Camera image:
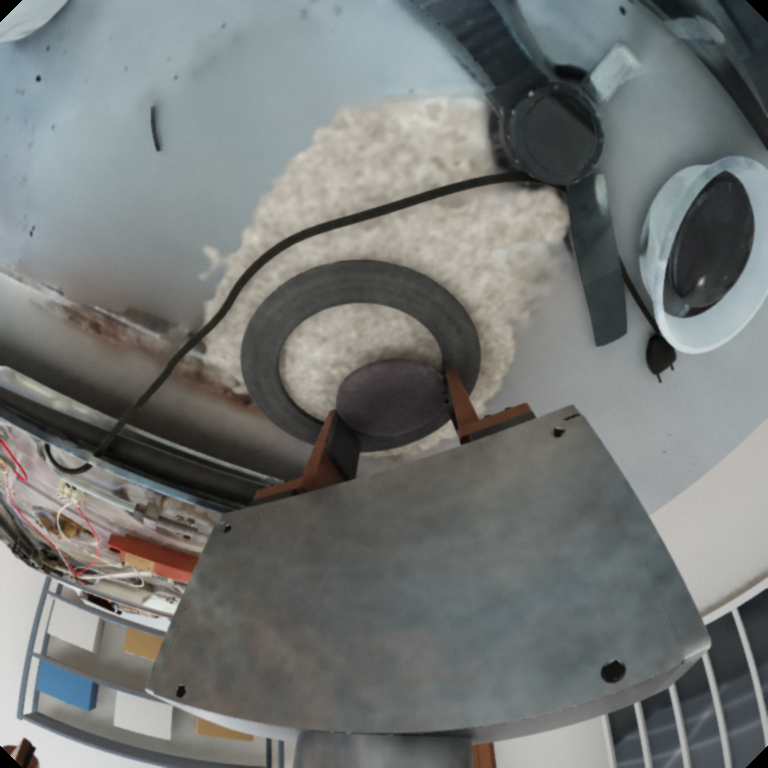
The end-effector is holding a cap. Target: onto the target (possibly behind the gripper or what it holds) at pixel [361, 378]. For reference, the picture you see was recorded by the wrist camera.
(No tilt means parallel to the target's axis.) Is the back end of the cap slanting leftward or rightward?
It slants rightward.

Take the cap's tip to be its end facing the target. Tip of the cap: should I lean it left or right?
Right.

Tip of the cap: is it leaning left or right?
Left.

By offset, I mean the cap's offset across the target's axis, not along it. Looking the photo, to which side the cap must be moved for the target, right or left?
Left

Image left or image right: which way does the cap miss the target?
Image right

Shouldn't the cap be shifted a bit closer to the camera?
Yes

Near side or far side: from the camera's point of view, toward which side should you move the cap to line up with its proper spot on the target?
Near side

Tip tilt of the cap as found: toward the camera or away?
As found, the tip is tilted 6° toward the camera.

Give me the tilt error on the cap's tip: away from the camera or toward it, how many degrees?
Toward the camera, 6°

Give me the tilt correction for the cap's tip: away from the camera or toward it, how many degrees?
Away from the camera, 6°
